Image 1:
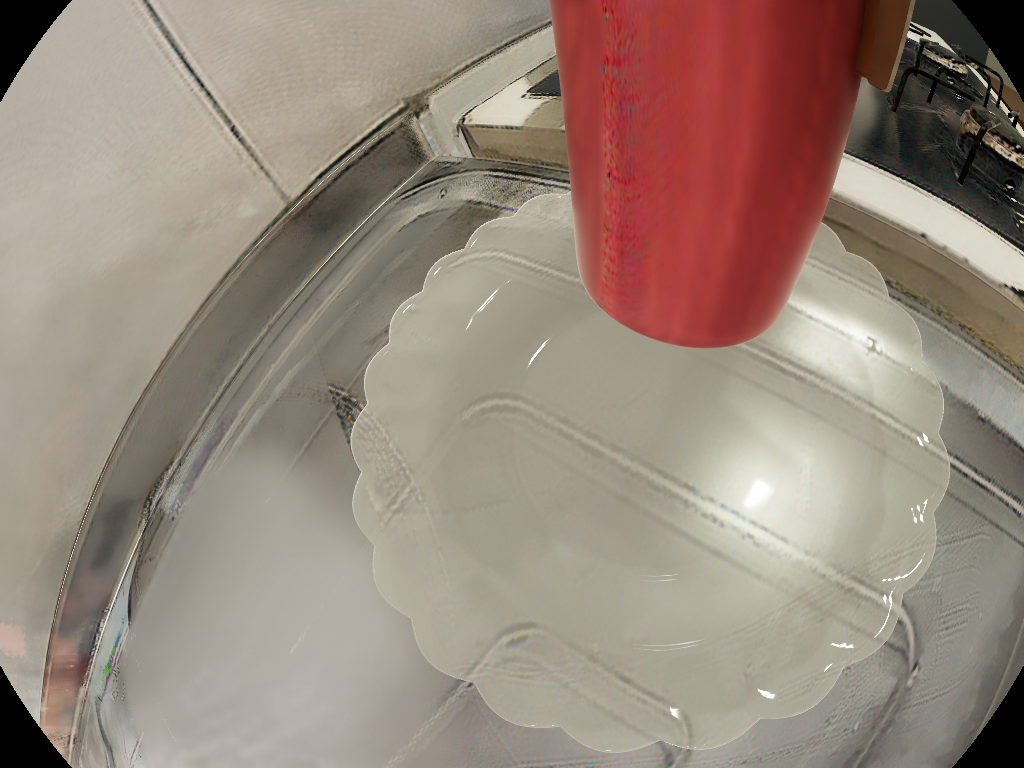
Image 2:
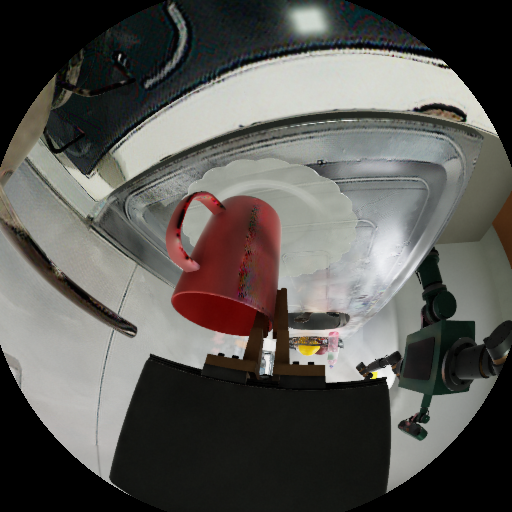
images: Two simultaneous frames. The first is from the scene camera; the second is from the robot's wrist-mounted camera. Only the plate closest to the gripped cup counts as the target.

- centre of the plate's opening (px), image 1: [658, 381]
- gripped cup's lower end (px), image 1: [682, 269]
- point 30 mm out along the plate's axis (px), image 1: [662, 325]
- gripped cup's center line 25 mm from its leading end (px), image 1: [692, 207]
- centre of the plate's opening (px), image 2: [266, 239]
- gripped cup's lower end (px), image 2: [246, 223]
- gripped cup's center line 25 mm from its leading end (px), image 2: [241, 240]
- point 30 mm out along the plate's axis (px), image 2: [263, 260]
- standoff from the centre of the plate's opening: 7 mm
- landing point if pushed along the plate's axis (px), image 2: [247, 218]
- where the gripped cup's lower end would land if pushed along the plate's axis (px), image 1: [681, 283]

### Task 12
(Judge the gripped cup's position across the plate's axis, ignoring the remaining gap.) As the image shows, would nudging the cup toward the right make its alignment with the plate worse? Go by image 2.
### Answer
No

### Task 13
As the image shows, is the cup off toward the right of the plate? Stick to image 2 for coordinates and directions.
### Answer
No

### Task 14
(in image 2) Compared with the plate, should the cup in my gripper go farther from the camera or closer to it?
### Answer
It should go farther from the camera.

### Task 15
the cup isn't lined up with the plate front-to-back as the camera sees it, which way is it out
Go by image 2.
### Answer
forward, toward the camera

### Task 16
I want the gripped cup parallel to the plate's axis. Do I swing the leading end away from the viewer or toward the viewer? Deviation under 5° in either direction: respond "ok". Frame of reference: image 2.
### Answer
toward

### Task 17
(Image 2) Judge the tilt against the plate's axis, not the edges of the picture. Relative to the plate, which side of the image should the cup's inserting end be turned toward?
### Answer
Left

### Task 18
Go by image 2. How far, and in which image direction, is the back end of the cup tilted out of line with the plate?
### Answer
3° to the left

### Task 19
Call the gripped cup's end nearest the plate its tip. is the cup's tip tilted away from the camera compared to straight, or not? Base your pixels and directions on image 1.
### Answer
no

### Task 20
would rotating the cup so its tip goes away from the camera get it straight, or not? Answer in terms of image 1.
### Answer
yes
